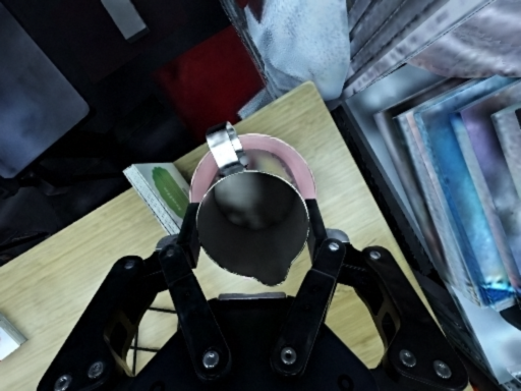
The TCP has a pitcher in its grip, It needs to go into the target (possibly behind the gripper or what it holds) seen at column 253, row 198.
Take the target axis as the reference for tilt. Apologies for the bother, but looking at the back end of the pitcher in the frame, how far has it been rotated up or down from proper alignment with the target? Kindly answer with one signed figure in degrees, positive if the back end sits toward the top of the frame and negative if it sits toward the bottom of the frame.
-8°

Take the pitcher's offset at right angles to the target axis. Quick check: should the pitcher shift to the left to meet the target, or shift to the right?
It should shift to the left.

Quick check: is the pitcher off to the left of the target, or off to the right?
It's off to the right.

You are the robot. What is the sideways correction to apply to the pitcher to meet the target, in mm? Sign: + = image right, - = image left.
-1.7 mm

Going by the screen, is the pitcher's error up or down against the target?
The error is up on the screen.
